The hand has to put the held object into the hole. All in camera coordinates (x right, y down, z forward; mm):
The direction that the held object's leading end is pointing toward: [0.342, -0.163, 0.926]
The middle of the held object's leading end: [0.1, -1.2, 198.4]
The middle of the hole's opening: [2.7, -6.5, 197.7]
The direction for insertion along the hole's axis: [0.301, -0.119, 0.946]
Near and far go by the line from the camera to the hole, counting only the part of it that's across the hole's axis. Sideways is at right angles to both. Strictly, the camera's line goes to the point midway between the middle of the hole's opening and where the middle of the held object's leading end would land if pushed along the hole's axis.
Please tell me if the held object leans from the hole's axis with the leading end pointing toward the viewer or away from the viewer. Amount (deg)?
3° toward

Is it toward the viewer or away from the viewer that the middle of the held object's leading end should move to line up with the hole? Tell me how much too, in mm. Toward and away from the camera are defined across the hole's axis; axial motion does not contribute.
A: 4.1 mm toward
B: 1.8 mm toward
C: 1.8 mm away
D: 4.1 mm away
A

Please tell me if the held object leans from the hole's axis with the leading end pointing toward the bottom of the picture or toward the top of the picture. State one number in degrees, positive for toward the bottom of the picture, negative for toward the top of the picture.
-2

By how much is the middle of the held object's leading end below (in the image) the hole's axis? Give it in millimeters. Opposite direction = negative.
+4.1
